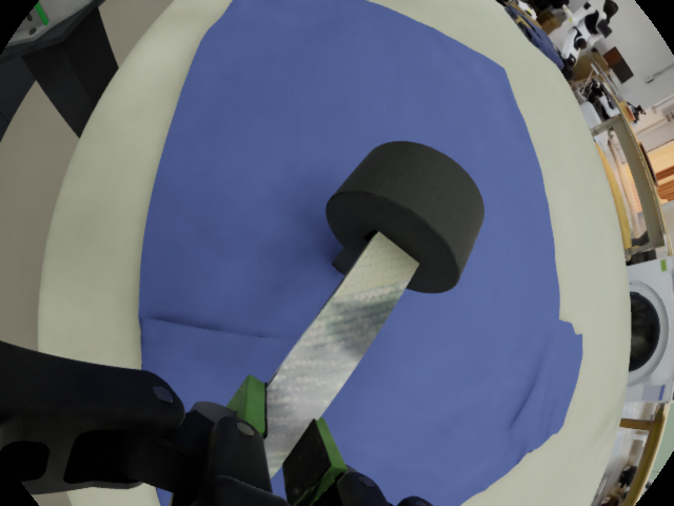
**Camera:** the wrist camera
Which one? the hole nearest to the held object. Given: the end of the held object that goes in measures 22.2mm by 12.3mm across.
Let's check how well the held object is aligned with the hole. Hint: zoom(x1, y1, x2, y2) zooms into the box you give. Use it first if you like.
zoom(260, 140, 530, 410)
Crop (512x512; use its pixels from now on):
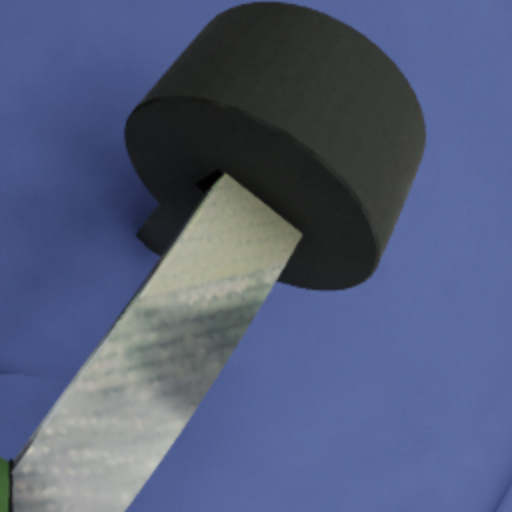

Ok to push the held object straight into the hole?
No. Twist the held object 5.6° clockwise, as seen from its rear end. Move the held object 2.6 mm left and 2.8 mm away from the camera. Then guide it straight in.

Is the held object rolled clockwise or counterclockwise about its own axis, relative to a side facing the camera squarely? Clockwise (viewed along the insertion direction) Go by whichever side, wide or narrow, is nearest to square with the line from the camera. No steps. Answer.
clockwise

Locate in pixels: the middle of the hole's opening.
(242, 208)

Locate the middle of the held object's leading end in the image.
(254, 211)

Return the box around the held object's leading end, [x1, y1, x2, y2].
[207, 173, 303, 245]

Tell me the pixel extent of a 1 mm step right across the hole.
4.3

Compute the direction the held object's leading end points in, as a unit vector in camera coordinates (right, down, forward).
[0.56, -0.76, 0.32]

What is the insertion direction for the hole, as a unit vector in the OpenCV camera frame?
[0.56, -0.76, 0.34]

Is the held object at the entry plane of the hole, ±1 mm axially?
yes

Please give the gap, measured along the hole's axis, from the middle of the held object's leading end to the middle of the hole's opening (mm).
0.5 mm

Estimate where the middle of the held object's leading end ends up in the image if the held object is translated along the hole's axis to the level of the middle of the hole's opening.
(255, 209)
